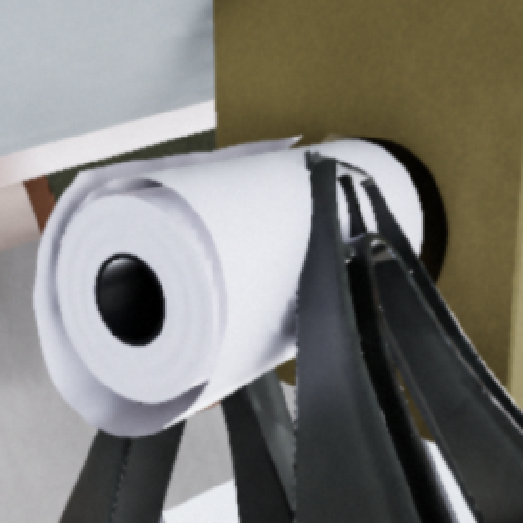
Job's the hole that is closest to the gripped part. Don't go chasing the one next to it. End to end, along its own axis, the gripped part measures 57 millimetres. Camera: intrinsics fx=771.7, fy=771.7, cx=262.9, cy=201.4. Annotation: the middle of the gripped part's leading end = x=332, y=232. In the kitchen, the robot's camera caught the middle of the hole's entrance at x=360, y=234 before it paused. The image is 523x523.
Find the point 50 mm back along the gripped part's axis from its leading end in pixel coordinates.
x=154, y=295

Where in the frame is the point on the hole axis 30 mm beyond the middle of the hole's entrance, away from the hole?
x=253, y=271

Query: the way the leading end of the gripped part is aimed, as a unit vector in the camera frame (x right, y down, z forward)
[0.55, -0.14, 0.82]

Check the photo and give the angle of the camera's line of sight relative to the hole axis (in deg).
39°

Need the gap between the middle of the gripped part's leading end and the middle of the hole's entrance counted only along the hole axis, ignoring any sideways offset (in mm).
7.2 mm

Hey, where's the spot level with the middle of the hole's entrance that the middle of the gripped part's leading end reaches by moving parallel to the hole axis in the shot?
x=355, y=224

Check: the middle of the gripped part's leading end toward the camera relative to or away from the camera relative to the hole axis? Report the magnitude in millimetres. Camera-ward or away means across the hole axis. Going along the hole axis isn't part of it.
Away, 0.3 mm

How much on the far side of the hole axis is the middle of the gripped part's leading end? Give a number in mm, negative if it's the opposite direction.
0.3

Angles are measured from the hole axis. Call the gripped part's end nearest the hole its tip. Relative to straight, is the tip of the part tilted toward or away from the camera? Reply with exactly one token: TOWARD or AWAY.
AWAY
